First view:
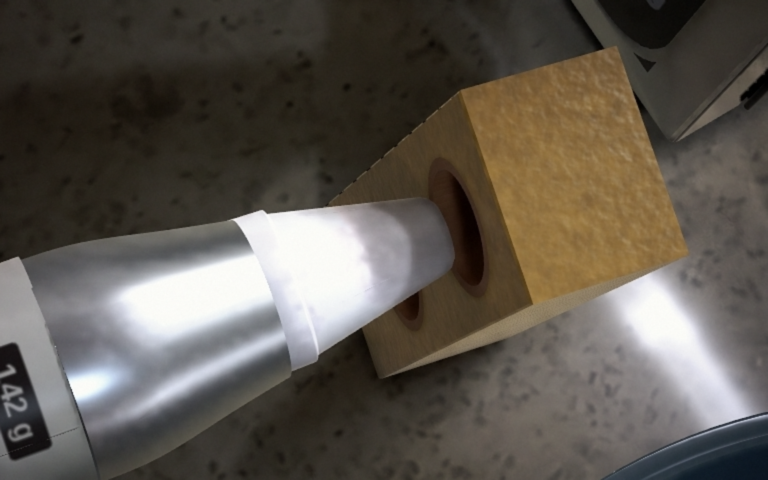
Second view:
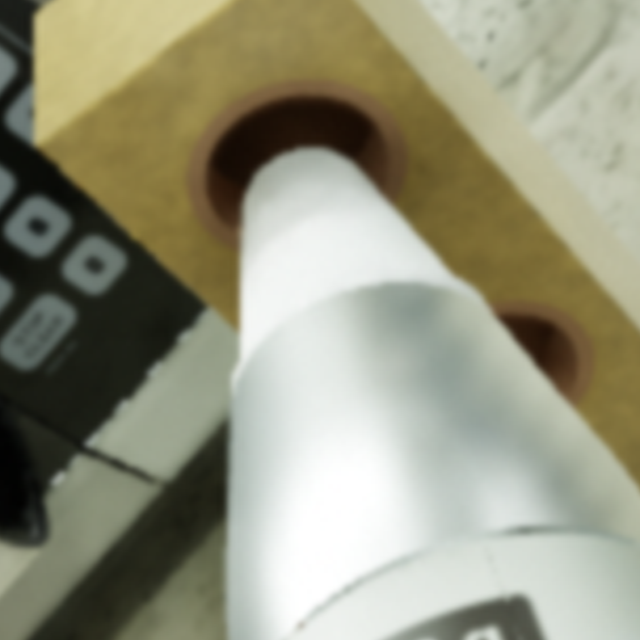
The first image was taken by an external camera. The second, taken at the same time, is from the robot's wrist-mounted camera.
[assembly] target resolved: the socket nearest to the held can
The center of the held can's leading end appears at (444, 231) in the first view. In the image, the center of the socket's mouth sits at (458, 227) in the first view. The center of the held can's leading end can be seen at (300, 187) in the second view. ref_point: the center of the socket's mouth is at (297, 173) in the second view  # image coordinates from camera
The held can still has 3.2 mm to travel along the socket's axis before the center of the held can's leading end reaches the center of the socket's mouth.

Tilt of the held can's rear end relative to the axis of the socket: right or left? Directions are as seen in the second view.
right

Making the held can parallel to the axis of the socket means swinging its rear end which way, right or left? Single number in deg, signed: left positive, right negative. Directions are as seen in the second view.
+4

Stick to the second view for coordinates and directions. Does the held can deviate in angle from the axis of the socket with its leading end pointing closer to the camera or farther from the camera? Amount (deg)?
4° closer

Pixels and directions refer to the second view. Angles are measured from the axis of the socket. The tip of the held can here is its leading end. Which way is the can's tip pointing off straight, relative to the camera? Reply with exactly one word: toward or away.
toward
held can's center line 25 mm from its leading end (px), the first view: (342, 267)
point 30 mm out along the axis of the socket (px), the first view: (336, 264)
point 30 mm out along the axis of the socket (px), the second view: (324, 297)
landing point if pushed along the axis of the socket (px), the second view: (298, 175)
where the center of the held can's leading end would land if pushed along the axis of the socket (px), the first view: (457, 227)
